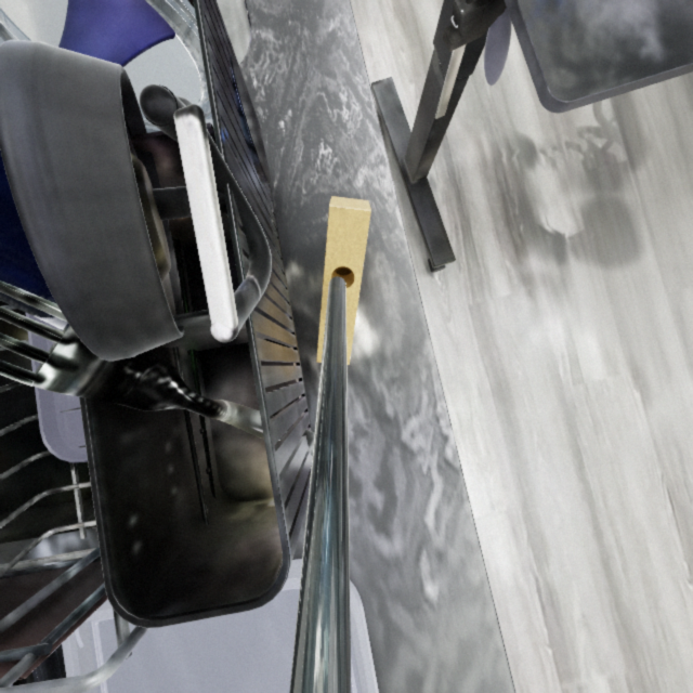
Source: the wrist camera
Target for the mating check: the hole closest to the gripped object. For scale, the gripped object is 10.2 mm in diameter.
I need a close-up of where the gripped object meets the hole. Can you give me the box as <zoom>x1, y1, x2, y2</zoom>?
<zoom>270, 210, 380, 320</zoom>
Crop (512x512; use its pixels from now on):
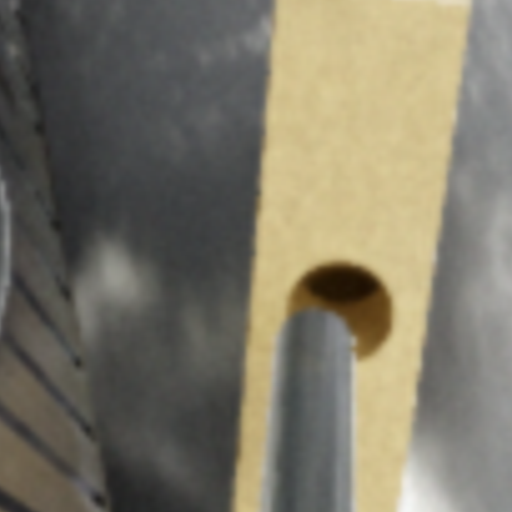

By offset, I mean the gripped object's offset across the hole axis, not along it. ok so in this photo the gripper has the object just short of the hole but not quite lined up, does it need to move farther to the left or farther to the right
farther to the right

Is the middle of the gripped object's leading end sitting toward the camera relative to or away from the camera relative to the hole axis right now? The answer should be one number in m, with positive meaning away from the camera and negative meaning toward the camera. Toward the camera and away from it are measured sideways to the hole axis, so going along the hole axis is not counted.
0.0034

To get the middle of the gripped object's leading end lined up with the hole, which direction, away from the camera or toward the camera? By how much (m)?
toward, 0.0034 m

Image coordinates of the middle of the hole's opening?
(339, 314)

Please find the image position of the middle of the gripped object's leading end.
(314, 346)

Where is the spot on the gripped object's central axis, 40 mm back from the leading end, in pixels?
(308, 485)

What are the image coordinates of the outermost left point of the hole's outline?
(285, 311)

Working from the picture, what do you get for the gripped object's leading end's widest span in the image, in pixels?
79 px

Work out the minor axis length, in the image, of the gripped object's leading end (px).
74 px

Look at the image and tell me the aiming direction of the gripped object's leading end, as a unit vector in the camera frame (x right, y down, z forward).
[-0.01, -0.53, 0.85]

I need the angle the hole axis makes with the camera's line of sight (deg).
20°

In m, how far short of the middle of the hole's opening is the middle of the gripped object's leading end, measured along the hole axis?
0.0030 m

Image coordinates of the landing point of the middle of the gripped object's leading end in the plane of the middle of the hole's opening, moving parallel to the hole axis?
(314, 337)

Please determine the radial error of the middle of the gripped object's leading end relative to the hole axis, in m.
0.0045 m
